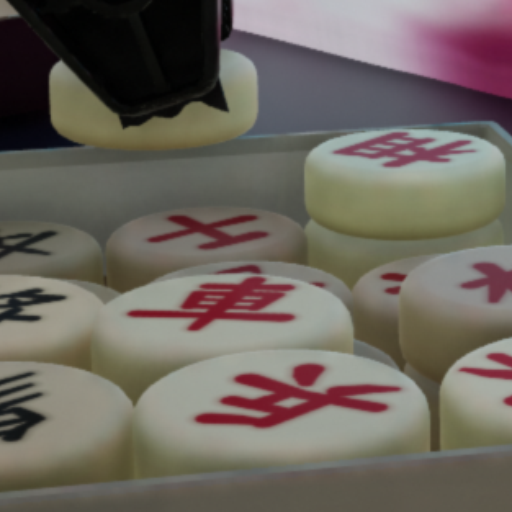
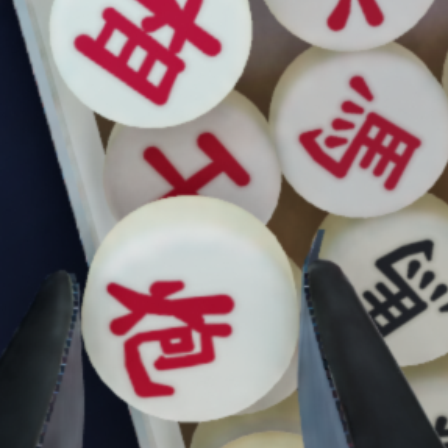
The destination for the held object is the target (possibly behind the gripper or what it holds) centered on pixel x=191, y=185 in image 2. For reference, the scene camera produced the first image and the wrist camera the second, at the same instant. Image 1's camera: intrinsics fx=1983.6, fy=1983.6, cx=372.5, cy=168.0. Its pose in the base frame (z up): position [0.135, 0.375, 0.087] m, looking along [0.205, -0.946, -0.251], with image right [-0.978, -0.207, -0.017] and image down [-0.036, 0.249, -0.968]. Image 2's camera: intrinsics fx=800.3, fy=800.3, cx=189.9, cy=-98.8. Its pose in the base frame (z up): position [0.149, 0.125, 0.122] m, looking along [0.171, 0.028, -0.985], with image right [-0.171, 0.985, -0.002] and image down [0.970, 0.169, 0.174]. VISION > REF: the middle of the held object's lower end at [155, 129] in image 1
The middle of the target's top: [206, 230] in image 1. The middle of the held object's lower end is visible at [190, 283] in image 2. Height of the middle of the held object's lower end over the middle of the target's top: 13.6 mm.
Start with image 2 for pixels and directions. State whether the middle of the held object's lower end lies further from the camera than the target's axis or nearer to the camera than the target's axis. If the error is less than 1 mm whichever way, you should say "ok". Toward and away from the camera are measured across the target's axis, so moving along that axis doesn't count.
Further
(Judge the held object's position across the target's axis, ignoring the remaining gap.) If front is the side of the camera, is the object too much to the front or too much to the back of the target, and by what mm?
Too much to the back, 6 mm.
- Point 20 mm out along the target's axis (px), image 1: [200, 80]
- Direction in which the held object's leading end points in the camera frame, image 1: [0.00, 0.97, 0.25]
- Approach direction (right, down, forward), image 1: [0.02, 0.97, 0.25]
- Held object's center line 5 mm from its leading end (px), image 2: [190, 309]
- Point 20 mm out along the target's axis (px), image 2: [191, 271]
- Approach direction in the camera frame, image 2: [0.00, -0.17, 0.98]
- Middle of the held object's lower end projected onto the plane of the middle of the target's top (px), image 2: [190, 224]
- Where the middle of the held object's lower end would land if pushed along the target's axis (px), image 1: [159, 230]
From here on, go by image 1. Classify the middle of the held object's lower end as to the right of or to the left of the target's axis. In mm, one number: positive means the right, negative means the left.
-6
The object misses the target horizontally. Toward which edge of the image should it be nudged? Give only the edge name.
right
